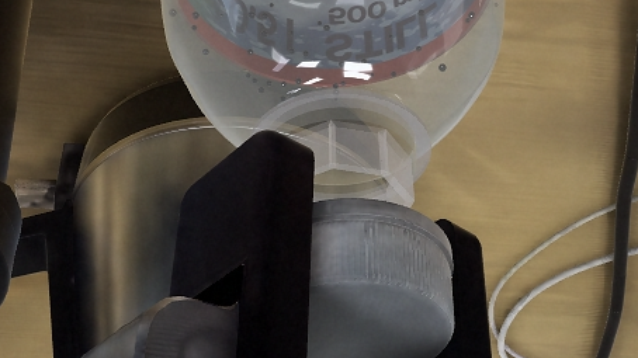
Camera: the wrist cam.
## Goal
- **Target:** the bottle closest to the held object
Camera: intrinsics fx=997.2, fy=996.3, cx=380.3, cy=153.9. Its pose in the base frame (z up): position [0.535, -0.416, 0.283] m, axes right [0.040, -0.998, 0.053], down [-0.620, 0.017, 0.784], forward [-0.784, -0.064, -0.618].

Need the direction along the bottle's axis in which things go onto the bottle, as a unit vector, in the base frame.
[0.00, 0.00, -1.00]
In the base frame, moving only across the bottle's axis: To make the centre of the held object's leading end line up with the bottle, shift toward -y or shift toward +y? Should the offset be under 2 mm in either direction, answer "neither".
neither
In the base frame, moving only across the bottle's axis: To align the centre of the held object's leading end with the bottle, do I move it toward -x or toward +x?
-x
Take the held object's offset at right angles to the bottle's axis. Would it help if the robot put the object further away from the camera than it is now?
Yes
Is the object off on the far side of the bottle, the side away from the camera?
No
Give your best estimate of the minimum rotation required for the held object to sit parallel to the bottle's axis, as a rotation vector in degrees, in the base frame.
[0, -1, 0]
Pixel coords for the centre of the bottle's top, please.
(341, 207)
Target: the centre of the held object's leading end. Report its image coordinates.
(347, 259)
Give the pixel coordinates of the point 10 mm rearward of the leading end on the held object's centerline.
(349, 323)
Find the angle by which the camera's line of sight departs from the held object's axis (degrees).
57
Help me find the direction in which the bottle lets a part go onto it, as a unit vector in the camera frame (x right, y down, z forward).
[-0.05, -0.78, 0.62]
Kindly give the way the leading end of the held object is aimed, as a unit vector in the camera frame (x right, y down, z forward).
[-0.05, -0.77, 0.63]
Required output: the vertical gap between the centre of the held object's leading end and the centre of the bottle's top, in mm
18.7
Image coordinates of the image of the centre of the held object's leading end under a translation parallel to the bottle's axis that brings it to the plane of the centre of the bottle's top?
(343, 153)
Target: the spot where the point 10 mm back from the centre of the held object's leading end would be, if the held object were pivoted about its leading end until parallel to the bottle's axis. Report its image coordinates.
(349, 324)
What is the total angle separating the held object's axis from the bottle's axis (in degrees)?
1
